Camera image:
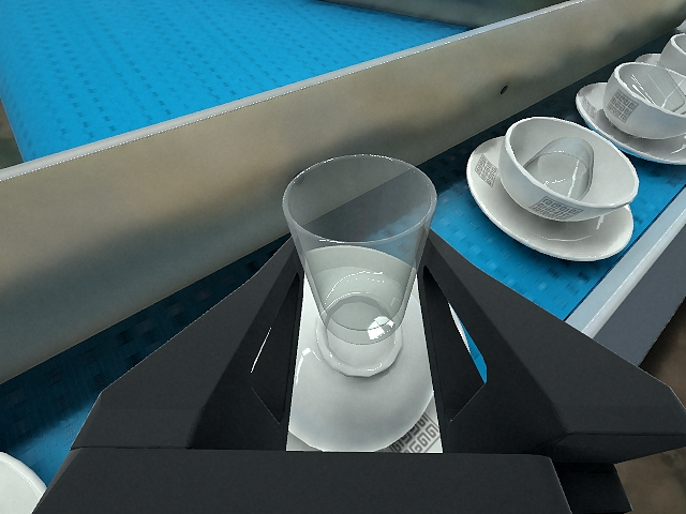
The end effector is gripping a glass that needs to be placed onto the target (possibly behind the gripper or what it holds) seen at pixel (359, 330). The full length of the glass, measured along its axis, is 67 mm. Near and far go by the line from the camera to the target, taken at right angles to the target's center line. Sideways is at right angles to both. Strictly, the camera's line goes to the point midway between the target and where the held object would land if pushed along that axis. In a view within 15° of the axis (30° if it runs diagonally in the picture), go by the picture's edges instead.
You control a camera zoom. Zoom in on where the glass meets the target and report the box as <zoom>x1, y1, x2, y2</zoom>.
<zoom>180, 120, 520, 460</zoom>
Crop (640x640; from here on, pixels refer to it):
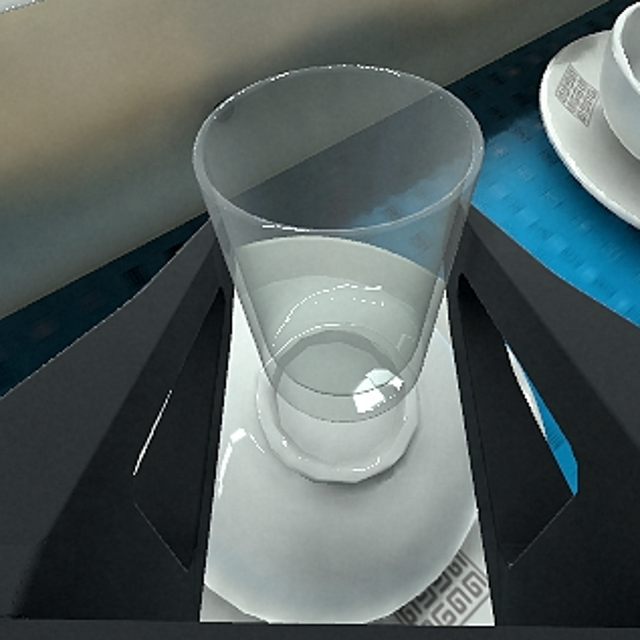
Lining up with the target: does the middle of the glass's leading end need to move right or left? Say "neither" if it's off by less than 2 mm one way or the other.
right
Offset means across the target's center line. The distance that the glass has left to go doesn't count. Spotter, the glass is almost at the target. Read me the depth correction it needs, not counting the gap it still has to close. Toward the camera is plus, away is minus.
+5.3 mm
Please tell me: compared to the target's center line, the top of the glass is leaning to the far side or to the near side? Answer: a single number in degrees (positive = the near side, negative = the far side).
-8
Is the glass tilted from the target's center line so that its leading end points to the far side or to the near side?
near side
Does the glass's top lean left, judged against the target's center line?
yes
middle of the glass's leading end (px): (342, 353)
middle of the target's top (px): (338, 395)
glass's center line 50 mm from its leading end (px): (338, 208)
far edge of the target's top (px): (369, 326)
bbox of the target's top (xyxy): [256, 319, 420, 482]
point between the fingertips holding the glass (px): (337, 229)
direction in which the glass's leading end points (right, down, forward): [0.06, 0.68, 0.73]
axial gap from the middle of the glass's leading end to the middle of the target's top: 15.9 mm
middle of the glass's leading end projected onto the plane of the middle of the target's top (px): (333, 373)
